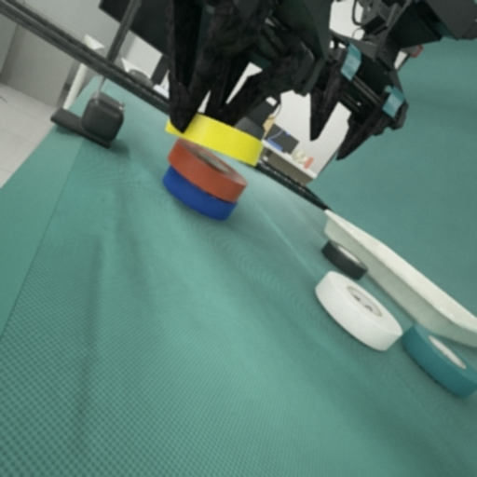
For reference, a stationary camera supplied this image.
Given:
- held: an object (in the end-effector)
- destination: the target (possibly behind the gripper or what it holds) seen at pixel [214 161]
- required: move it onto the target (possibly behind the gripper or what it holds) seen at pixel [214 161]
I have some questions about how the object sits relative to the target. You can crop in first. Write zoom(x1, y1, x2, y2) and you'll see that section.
zoom(120, 70, 330, 280)
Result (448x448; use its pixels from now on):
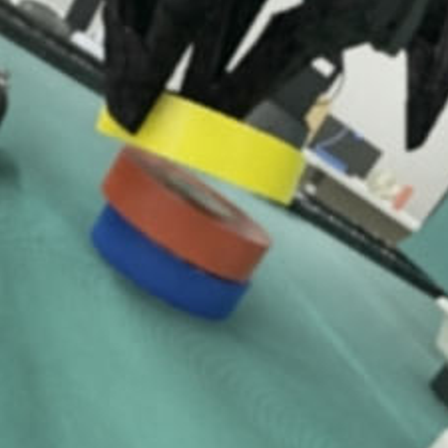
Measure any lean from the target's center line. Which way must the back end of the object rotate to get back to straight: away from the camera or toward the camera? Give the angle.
Toward the camera, 7°
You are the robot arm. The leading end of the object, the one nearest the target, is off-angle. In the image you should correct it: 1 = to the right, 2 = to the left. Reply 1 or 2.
2
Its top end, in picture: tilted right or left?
left
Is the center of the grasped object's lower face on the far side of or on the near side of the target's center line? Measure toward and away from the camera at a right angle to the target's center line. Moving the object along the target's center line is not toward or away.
Near side
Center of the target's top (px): (200,194)
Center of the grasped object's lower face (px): (194,169)
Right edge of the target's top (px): (274,242)
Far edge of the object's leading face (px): (198,170)
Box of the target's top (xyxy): [122, 143, 272, 245]
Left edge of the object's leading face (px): (97,130)
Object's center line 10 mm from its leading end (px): (203,143)
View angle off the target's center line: 81°
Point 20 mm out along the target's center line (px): (225,154)
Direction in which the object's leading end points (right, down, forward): [-0.36, 0.91, 0.23]
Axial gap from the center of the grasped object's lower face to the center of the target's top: 11 mm
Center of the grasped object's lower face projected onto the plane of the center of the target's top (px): (179,194)
